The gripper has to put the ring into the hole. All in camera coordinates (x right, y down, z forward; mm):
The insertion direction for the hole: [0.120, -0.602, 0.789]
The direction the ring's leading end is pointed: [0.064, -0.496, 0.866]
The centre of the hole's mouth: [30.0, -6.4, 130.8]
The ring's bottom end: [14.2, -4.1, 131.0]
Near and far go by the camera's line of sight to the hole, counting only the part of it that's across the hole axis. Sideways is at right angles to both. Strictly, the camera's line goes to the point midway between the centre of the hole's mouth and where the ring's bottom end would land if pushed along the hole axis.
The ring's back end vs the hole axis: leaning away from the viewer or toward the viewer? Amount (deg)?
7.1° toward
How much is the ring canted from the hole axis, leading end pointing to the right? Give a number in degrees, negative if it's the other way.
-4.0
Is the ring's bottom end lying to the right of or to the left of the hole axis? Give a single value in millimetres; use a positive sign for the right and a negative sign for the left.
-15.6
